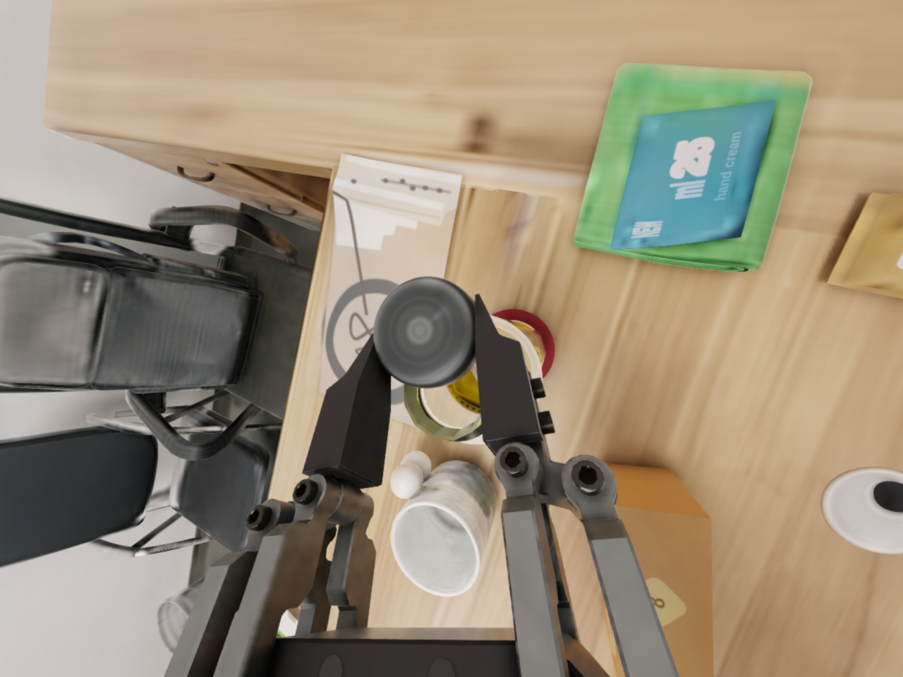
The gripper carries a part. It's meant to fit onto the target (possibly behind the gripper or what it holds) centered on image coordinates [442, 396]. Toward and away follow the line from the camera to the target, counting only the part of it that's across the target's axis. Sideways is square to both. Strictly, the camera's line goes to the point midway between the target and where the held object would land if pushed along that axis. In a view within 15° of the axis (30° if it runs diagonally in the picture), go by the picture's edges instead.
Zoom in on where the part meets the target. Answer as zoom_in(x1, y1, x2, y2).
zoom_in(230, 140, 590, 500)
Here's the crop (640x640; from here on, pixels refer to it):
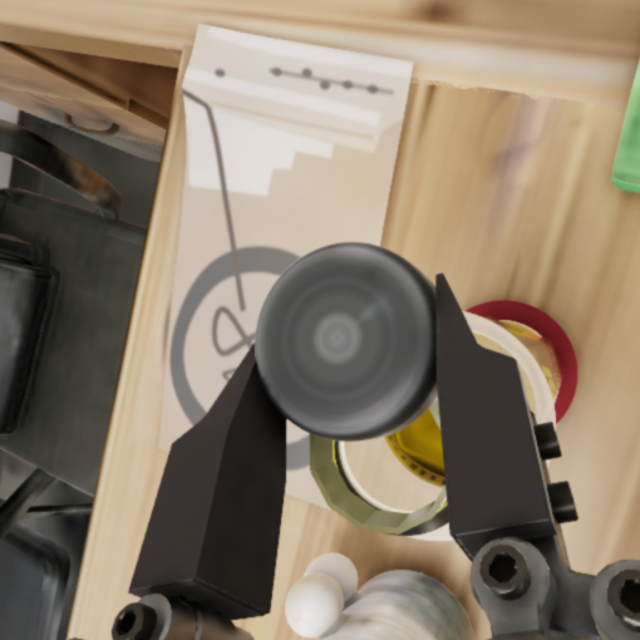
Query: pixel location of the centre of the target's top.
(378,456)
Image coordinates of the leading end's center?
(361,344)
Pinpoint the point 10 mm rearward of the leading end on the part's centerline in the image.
(343,340)
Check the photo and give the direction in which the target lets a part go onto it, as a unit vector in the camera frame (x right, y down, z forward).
[0.32, -0.04, 0.95]
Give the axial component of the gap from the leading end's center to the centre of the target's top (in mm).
2.8 mm
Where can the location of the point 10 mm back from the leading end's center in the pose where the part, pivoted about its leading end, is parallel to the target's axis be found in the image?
(342,346)
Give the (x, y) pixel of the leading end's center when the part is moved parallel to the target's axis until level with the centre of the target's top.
(366,344)
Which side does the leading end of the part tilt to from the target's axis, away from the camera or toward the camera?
away
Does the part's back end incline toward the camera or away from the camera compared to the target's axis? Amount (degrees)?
toward, 3.9°
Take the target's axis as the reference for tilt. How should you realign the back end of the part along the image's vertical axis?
Tilt it down
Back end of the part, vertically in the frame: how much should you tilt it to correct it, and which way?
6.0°, down
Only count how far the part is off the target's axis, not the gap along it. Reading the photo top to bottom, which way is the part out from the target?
Toward the top
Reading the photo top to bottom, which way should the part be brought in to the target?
Toward the bottom
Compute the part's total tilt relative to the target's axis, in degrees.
7.2°
